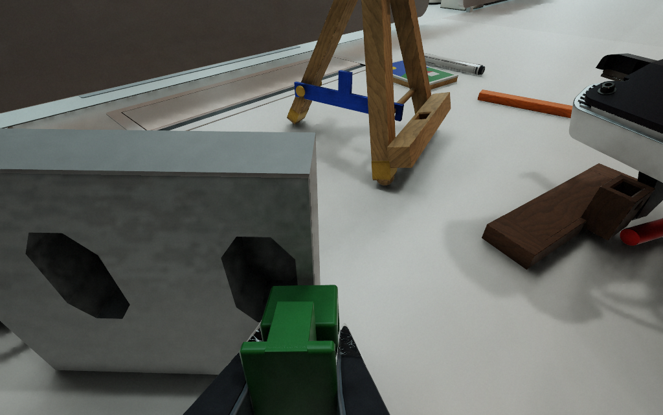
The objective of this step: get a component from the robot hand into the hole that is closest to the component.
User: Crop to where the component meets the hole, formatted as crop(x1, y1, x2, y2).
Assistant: crop(170, 135, 450, 415)
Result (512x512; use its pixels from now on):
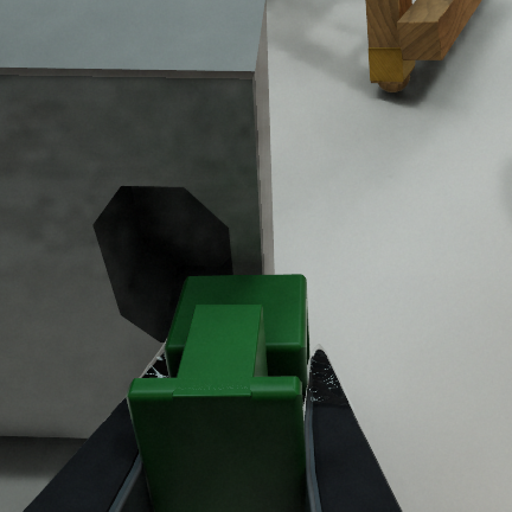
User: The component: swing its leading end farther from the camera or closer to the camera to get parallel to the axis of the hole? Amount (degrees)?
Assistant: 13° closer
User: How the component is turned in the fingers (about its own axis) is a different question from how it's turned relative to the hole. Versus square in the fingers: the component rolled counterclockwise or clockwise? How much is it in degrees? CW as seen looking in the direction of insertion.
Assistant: 3° counterclockwise
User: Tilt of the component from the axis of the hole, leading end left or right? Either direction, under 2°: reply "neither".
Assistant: Right
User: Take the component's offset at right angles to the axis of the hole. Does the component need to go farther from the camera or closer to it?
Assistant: Closer to the camera, by 6.3 mm.
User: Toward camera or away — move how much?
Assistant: 6.3 mm toward the camera.
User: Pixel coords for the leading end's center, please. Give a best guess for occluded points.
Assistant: (251, 330)
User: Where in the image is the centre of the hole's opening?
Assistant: (170, 274)
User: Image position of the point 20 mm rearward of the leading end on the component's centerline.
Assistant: (239, 421)
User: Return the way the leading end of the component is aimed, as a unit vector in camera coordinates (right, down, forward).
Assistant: [0.03, -0.43, 0.90]
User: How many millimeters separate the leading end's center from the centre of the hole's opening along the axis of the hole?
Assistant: 5.3 mm
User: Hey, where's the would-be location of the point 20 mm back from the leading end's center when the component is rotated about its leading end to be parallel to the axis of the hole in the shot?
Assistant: (241, 438)
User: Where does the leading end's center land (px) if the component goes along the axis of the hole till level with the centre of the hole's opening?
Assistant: (253, 306)
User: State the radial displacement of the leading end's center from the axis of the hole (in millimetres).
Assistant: 17.8
